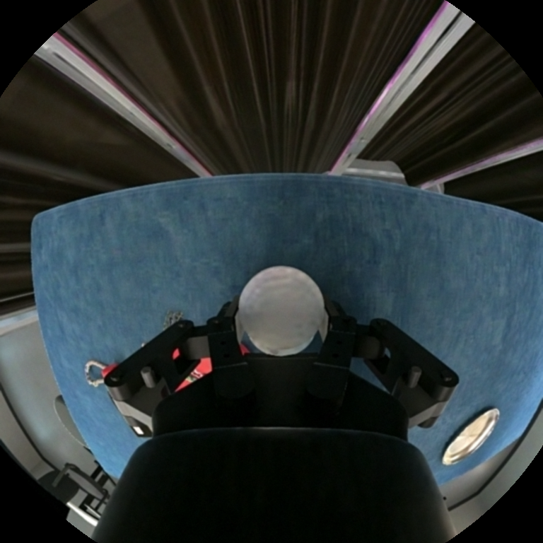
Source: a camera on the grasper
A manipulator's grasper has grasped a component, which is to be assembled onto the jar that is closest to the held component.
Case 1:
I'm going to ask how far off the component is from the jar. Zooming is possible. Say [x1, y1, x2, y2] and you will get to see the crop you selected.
[200, 230, 380, 410]
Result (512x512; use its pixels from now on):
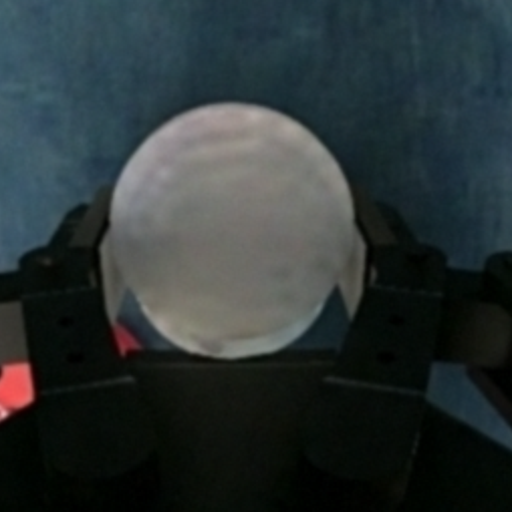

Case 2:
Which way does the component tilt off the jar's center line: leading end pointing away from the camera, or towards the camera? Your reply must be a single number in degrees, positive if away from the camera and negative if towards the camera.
0

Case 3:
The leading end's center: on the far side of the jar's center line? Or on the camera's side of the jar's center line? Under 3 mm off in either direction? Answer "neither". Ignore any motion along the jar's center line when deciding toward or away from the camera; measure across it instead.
Camera's side
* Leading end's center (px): [232, 218]
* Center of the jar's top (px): [231, 272]
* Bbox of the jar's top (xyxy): [130, 172, 333, 360]
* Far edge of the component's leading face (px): [230, 322]
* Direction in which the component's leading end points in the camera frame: [0.05, -0.12, 0.99]
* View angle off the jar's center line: 21 degrees
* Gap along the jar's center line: 5.0 mm
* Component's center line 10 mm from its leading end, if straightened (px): [231, 231]
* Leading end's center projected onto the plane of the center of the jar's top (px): [232, 212]
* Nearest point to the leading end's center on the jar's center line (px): [231, 279]
